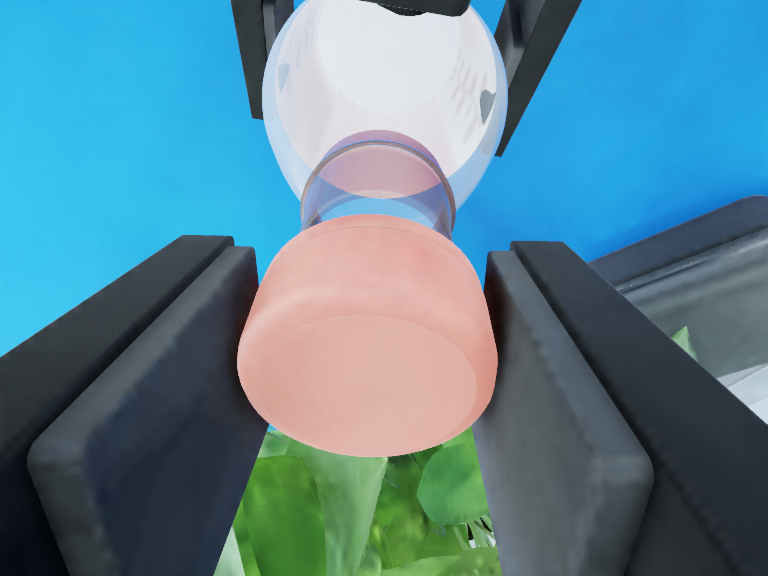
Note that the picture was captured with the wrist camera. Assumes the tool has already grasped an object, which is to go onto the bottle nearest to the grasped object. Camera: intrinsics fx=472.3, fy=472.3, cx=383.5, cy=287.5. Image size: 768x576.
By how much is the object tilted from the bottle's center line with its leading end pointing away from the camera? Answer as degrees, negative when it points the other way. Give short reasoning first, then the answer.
If it were straight, the object would be seen about 41° from end-on
It's seen about 42° from end-on
Its rear end leans 42 - 41 = 1° away from the camera, so its leading end points toward the camera
Final answer: -1
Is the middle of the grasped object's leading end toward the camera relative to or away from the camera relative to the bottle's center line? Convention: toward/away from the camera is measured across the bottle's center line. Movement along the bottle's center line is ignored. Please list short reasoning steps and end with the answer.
Leading end at (372, 305), bottle at (375, 260)
Gap along the axis ≈ 13.4 mm
Pushed straight on, it lands at (376, 251)
Its miss has a component of 9.2 px toward the camera
Scale that way ≈ 5.17 px/mm
Offset = 9.2 / 5.17 = 1.8 mm
Final answer: Toward
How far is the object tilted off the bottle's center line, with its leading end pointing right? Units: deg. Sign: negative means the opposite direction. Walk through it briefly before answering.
Leading end at (372, 305)
10 mm back along its center line: (368, 361)
If it were straight, that would be at (368, 359)
The difference has a component of 0.5 px right
At about 8.33 px/mm, that's 0.5 / 8.33 = 0.1 mm
Its rear end leans asin(0.1 / 10) = 1° that way, so its leading end points left
Final answer: -1
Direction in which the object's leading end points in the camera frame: [0.02, -0.64, 0.77]
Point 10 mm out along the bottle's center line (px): (372, 299)
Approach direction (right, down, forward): [0.03, -0.62, 0.78]
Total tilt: 1°
